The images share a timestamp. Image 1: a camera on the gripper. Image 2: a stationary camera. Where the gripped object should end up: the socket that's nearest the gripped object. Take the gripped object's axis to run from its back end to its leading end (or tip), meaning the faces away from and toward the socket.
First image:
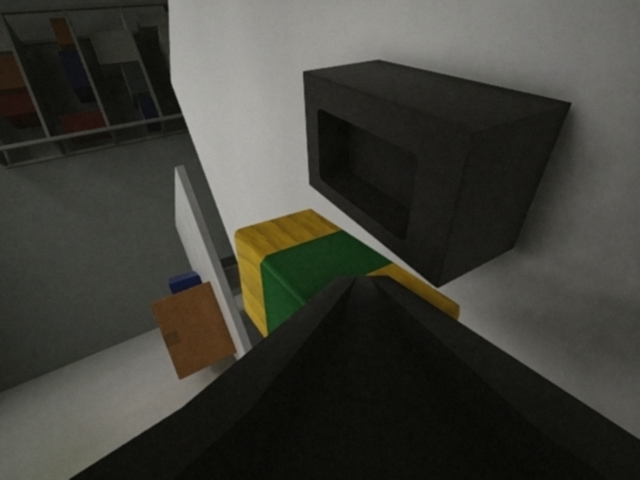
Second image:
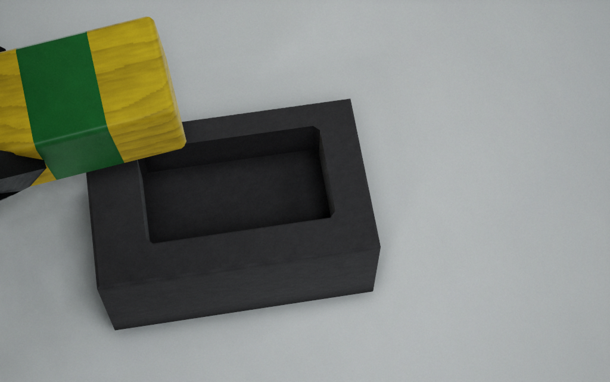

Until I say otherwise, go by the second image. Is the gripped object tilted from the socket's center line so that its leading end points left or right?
right
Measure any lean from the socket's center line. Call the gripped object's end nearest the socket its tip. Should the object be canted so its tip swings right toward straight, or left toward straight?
Left
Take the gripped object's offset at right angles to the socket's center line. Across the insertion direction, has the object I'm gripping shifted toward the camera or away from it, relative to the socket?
It has shifted away from the camera.
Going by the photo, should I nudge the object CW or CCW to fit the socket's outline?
Nudge it 5.2° CW.
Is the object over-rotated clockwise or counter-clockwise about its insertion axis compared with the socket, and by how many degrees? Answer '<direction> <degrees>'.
counter-clockwise 5.2
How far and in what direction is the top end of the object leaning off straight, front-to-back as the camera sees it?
5.0° toward the camera
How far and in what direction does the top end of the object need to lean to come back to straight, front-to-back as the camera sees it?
5.0° away from the camera
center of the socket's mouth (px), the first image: (357, 170)
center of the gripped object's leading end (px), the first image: (367, 289)
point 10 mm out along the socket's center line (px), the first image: (329, 178)
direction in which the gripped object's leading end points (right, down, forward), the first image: [0.83, -0.28, 0.48]
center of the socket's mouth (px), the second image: (234, 183)
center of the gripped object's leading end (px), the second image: (81, 125)
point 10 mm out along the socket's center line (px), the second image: (233, 165)
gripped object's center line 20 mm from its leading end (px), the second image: (62, 90)
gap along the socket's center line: 21 mm
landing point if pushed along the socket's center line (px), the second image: (95, 165)
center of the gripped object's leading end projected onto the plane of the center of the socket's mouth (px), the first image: (435, 257)
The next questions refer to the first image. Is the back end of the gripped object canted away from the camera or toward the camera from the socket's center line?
toward
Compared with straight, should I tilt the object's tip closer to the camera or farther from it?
Closer to the camera.
